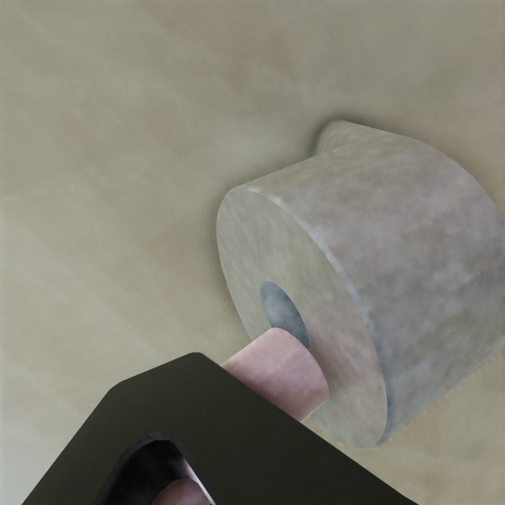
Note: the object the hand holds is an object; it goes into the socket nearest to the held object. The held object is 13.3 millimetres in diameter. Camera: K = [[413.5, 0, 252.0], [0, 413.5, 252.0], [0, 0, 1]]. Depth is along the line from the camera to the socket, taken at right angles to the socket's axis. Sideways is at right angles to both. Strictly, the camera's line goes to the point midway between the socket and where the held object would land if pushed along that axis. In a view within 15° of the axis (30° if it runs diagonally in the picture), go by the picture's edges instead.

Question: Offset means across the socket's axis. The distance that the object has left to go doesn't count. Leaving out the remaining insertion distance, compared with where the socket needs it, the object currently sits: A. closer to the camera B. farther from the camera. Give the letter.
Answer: A
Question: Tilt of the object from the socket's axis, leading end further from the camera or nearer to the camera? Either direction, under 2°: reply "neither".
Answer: neither
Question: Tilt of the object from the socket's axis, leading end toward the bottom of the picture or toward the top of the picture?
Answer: Up
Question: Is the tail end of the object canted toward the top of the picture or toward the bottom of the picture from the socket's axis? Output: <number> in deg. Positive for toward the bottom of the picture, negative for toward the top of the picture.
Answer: +7
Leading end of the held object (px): (298, 362)
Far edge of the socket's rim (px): (272, 327)
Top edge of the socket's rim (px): (262, 282)
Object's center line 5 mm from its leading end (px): (273, 382)
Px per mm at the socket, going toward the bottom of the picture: 6.2
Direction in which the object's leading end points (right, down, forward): [0.78, -0.48, 0.40]
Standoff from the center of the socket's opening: 2 mm
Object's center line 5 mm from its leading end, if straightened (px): (271, 379)
